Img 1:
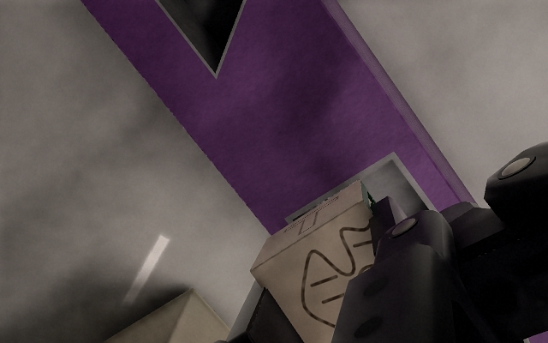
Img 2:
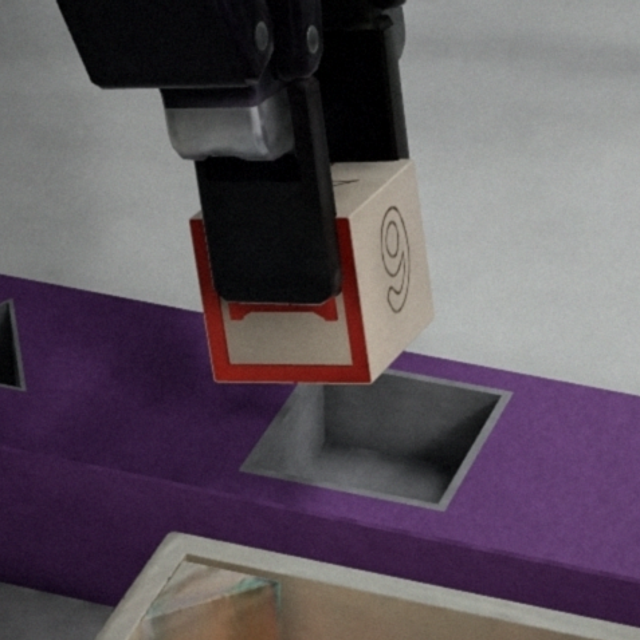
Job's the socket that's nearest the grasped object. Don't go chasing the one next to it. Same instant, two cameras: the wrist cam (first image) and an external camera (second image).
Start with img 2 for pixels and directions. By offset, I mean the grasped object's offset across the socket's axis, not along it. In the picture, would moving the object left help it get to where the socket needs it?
No
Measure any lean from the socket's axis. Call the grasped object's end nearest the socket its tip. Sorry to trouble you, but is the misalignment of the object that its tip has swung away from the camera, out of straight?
No
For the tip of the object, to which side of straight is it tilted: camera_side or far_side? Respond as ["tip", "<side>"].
["tip", "camera_side"]
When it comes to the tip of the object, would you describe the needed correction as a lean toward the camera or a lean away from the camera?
Away
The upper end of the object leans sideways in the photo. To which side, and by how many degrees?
Left, 7.2°
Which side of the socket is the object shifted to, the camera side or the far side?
The camera side, 1.6 mm.
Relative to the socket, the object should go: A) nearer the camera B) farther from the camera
B
